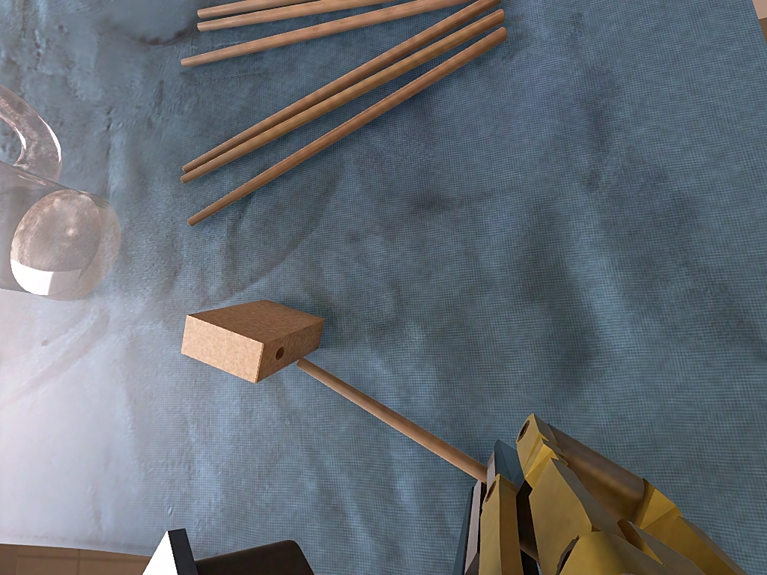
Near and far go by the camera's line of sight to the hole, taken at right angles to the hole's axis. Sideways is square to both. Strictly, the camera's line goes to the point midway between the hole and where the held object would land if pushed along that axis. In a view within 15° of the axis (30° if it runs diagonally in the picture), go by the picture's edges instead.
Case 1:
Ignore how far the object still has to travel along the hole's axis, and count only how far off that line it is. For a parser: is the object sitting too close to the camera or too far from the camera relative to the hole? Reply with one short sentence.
It is too far from the camera.
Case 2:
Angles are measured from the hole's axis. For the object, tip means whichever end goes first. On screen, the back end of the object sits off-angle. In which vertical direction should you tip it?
Up
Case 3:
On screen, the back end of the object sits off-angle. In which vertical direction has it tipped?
Down
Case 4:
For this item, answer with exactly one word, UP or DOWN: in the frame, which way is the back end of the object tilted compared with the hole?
DOWN
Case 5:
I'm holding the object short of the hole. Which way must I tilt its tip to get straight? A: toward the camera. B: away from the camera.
B
